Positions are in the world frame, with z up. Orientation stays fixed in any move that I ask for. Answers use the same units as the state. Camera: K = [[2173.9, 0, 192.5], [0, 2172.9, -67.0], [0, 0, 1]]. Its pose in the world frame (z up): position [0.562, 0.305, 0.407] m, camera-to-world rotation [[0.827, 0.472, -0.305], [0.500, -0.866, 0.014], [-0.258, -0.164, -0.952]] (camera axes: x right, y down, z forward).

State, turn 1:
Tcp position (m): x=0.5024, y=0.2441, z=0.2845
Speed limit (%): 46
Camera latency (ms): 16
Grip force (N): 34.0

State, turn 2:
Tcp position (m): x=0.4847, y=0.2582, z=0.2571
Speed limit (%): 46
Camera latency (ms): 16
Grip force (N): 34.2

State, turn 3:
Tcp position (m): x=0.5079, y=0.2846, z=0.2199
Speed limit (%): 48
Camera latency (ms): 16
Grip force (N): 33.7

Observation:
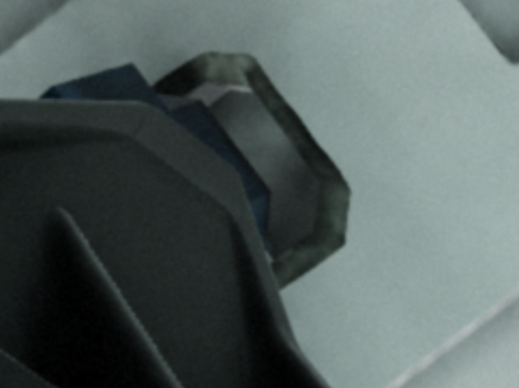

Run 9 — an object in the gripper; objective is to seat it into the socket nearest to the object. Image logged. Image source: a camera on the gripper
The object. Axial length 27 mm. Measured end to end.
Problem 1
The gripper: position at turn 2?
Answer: x=0.4847, y=0.2582, z=0.2571
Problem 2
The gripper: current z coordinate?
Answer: 0.2199
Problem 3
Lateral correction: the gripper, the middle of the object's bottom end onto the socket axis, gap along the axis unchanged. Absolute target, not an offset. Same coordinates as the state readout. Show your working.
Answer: Now at x=0.5079, y=0.2846, z=0.2199
Move by x=0.0021, y=0.0024, z=0.0000
x: 0.5079 + 0.0021 = 0.5100
y: 0.2846 + 0.0024 = 0.2870
z: 0.2199 + 0.0000 = 0.2199
Final answer: x=0.5100, y=0.2870, z=0.2199
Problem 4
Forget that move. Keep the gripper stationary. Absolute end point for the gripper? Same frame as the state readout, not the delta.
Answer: x=0.5079, y=0.2846, z=0.2199
